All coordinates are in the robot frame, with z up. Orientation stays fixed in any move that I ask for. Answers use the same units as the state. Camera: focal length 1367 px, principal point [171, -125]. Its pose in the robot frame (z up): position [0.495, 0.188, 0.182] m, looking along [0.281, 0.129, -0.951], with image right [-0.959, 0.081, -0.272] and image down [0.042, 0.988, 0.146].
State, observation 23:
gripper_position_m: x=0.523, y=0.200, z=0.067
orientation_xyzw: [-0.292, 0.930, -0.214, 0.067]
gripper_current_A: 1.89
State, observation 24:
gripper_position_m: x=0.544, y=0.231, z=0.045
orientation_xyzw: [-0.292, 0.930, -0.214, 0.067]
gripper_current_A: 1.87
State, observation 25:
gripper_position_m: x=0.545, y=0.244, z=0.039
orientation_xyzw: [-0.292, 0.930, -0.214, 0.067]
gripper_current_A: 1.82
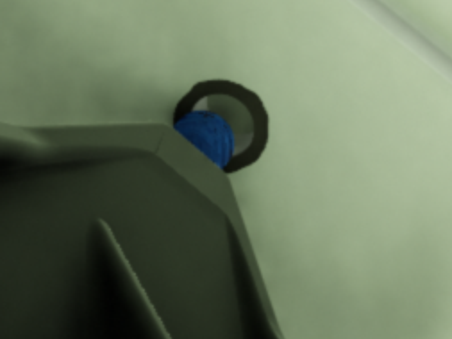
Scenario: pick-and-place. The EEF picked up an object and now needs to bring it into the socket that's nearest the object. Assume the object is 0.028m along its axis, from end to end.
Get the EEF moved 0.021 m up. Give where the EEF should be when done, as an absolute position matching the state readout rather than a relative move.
x=0.545, y=0.244, z=0.060
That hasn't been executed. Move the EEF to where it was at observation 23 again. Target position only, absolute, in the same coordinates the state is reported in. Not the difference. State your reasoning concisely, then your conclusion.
Now at x=0.545, y=0.244, z=0.039
Move by x=-0.022, y=-0.044, z=0.028
x: 0.545 - 0.022 = 0.523
y: 0.244 - 0.044 = 0.200
z: 0.039 + 0.028 = 0.067
Final answer: x=0.523, y=0.200, z=0.067
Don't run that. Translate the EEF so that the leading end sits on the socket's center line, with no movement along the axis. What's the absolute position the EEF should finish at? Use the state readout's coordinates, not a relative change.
x=0.543, y=0.242, z=0.039
